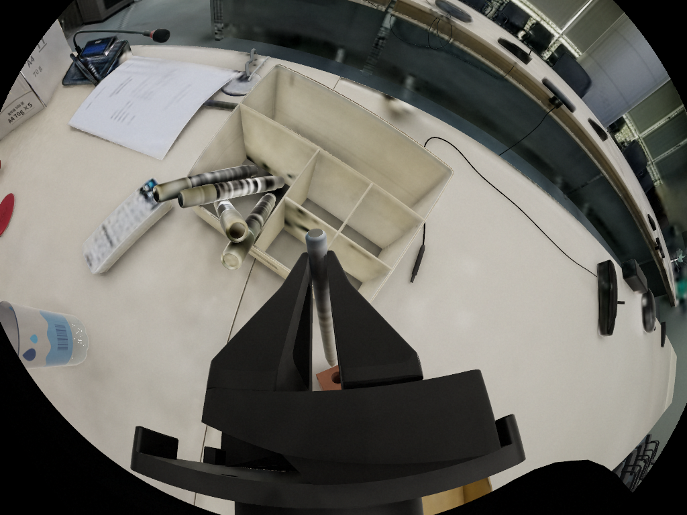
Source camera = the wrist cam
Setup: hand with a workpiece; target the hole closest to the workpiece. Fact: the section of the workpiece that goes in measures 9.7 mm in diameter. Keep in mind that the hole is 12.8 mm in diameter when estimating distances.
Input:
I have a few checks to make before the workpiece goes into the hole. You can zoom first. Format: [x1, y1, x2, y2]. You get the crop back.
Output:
[300, 310, 400, 410]
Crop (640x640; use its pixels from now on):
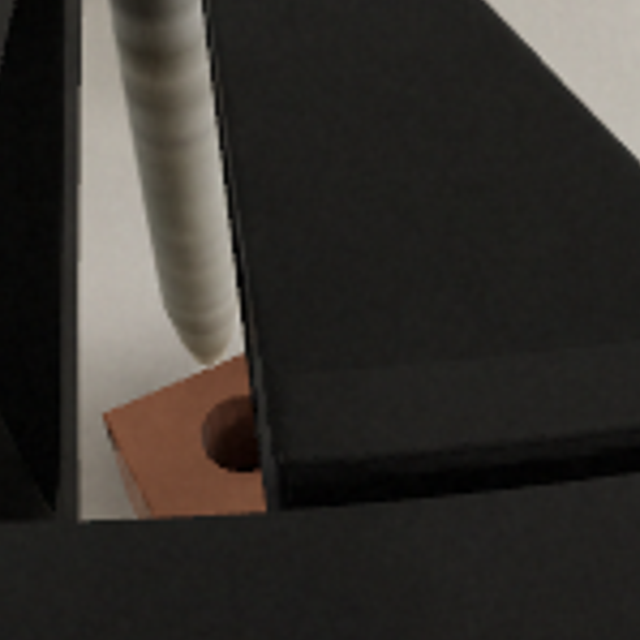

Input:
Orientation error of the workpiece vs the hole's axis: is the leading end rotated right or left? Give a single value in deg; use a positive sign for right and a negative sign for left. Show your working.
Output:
Leading end at (208, 349)
50 mm back along its center line: (181, 153)
If it were straight, that would be at (179, 154)
The difference has a component of 2.2 px right
At about 9.35 px/mm, that's 2.2 / 9.35 = 0.2 mm
Its tail end leans asin(0.2 / 50) = 0° that way
So: 0

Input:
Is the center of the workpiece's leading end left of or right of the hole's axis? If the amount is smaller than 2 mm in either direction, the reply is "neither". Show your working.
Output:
Leading end at (208, 349), hole at (243, 434)
Gap along the axis ≈ 36.5 mm
Pushed straight in, it lands at (224, 447)
Its miss has a component of 20.9 px left
Scale that way ≈ 6.66 px/mm
Offset = 20.9 / 6.66 = 3.1 mm
So: left

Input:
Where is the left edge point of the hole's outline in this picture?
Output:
(200, 439)

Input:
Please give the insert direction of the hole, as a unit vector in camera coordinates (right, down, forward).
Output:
[0.03, 0.75, 0.66]
